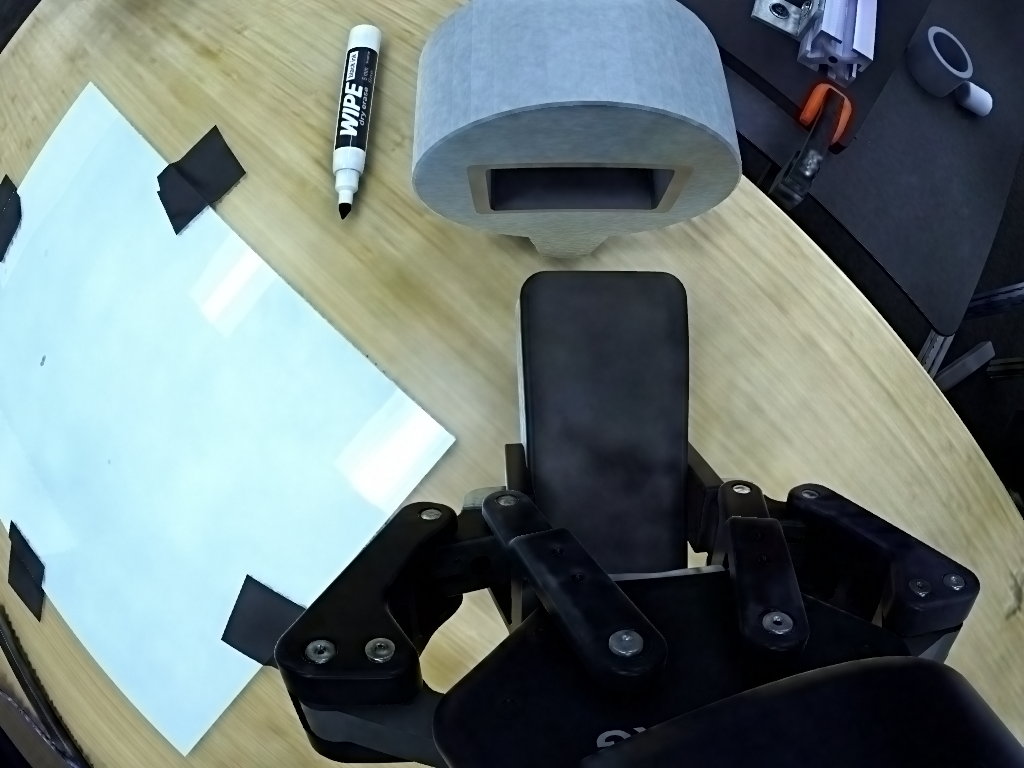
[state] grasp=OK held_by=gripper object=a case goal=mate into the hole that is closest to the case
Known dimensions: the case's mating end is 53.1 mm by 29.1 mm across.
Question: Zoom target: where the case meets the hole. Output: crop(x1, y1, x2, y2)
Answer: crop(370, 0, 940, 570)
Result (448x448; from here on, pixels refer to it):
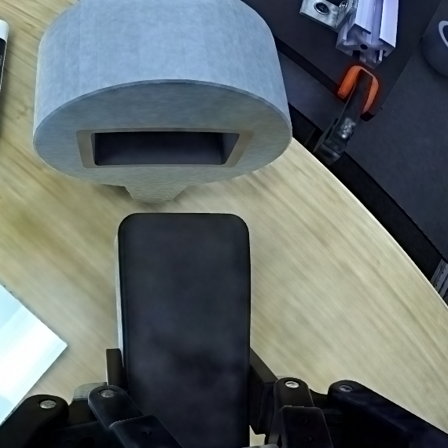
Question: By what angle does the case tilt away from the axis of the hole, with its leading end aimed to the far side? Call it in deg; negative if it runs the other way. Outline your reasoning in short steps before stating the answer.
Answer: If it were straight, the case would be seen about 77° from end-on
It's seen about 75° from end-on
Its rear end leans 77 - 75 = 2° to the near side, so its leading end points to the far side
Final answer: 2
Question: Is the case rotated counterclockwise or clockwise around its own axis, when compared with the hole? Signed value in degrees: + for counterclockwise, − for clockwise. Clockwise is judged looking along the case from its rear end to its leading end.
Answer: -3
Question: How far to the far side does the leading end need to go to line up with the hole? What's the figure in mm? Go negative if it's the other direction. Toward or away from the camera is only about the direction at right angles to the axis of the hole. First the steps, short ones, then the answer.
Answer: Leading end at [178, 219], hole at [163, 149]
Gap along the axis ≈ 27.5 mm
Pushed straight in, it lands at [175, 157]
Its miss has a component of 8.6 px to the far side
Scale that way ≈ 0.9 px/mm
Offset = 8.6 / 0.9 = 9.6 mm
Final answer: -9.6
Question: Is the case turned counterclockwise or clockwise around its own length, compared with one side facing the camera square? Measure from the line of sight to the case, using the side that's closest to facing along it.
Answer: Clockwise
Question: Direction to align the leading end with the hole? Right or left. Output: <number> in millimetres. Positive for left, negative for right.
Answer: 4.8
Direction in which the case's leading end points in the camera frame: [-0.01, -1.00, 0.07]
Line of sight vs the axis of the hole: 67 degrees
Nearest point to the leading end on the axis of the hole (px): [166, 214]
